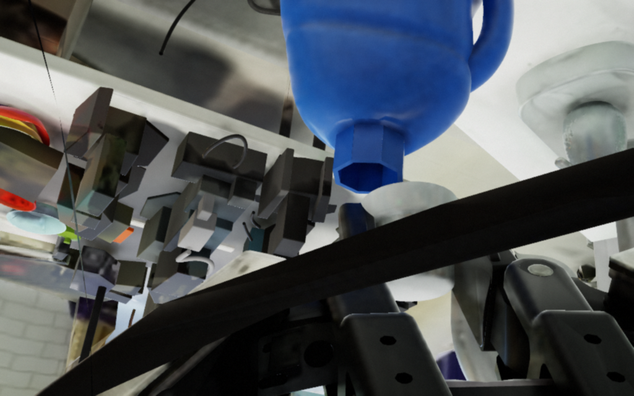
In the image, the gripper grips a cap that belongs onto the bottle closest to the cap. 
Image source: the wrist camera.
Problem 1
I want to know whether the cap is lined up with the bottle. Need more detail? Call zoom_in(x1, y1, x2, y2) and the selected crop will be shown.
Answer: zoom_in(290, 120, 530, 360)
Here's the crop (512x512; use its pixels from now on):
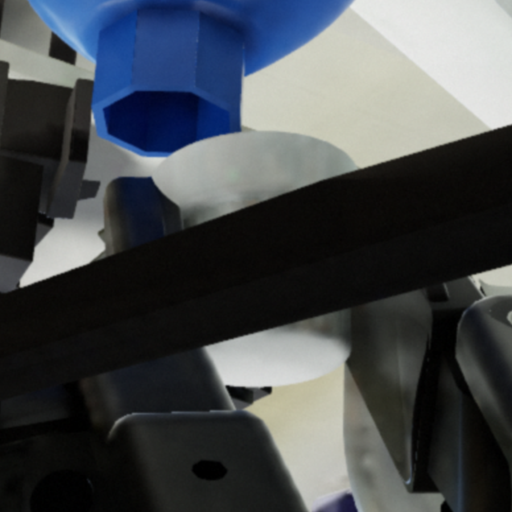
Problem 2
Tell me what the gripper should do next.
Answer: Tilt the cap's tail end 6° left, pivoting on its leading end. Move the cap 11.0 mm left and 3.1 mm away from the camera. Then guide it straight on.
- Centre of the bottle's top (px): [167, 123]
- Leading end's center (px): [253, 178]
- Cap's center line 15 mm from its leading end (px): [263, 292]
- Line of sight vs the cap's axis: 63°
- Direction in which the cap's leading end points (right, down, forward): [-0.01, -0.88, 0.47]
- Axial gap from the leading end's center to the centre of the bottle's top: 8.7 mm
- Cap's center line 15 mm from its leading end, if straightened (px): [248, 292]
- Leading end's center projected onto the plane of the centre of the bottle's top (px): [255, 116]
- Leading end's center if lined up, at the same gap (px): [162, 184]
